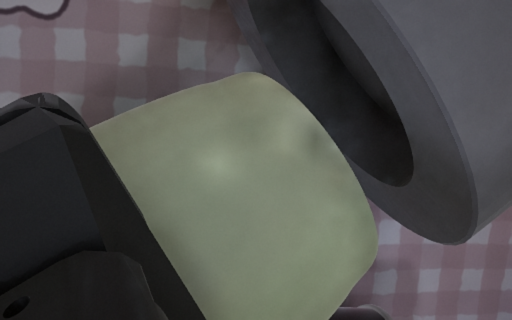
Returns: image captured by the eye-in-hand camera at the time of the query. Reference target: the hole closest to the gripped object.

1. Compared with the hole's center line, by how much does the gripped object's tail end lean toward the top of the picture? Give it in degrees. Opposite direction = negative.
3

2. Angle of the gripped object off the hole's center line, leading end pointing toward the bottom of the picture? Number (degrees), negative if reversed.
3

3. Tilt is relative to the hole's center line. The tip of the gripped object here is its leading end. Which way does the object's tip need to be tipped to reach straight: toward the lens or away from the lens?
Toward the lens, by 7°.

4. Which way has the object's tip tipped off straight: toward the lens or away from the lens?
Away from the lens, by 7°.

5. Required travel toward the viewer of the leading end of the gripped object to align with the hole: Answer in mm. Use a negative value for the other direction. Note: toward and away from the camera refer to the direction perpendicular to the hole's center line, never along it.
-0.5

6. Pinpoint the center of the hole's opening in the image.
(322, 79)

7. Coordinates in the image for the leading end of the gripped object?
(305, 168)

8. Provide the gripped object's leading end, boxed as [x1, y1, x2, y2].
[241, 69, 381, 261]

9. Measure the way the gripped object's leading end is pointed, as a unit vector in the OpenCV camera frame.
[0.81, -0.53, 0.25]

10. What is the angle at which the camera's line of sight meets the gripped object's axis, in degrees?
72°

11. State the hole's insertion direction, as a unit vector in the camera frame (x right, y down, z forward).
[0.80, -0.58, 0.12]

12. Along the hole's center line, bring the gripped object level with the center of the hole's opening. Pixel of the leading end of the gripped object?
(359, 128)
